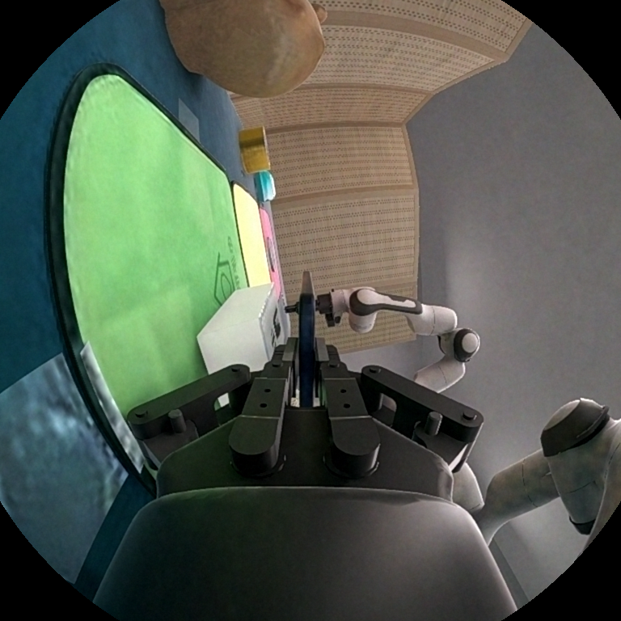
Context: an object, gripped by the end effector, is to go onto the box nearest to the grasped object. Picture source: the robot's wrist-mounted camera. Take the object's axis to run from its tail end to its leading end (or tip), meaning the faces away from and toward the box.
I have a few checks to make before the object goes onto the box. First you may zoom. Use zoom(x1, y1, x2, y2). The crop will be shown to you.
zoom(200, 240, 400, 440)
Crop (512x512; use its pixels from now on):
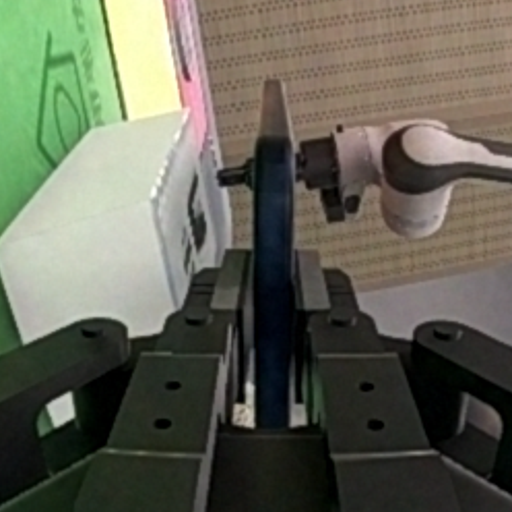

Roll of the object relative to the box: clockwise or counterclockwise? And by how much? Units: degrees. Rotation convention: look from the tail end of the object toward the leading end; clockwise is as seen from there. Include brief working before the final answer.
Across its leading end, its midline runs from (259, 325) to (260, 98)
Matched to the box, that would run from (259, 323) to (260, 98)
So it's rolled about 2° clockwise
=> Clockwise, 2°

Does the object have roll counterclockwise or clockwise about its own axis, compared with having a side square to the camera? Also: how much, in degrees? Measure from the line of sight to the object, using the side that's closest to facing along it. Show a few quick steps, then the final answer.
Across its leading end, its midline runs from (259, 325) to (260, 98)
Square to the camera, that would run from (258, 336) to (260, 99)
So it's rolled about 18° counterclockwise
=> Counterclockwise, 18°

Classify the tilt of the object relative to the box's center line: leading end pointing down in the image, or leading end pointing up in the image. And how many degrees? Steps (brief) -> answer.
Leading end at (259, 218)
10 mm back along its center line: (288, 218)
If it were straight, that would be at (288, 213)
The difference has a component of 4.8 px down in the image
At about 2.88 px/mm, that's 4.8 / 2.88 = 1.7 mm
Its tail end leans asin(1.7 / 10) = 10° that way, so its leading end points up in the image
=> Up, 10°

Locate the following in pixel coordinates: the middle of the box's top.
(194, 228)

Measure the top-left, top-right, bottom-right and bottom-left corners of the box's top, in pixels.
(190, 105), (216, 246), (205, 418), (152, 194)

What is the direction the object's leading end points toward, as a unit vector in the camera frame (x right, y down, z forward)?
[-1.00, -0.01, -0.02]

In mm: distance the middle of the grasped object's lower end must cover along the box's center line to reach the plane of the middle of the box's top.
22.5 mm

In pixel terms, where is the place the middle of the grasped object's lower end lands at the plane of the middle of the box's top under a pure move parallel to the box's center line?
(196, 228)

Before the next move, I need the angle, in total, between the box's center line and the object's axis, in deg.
10°
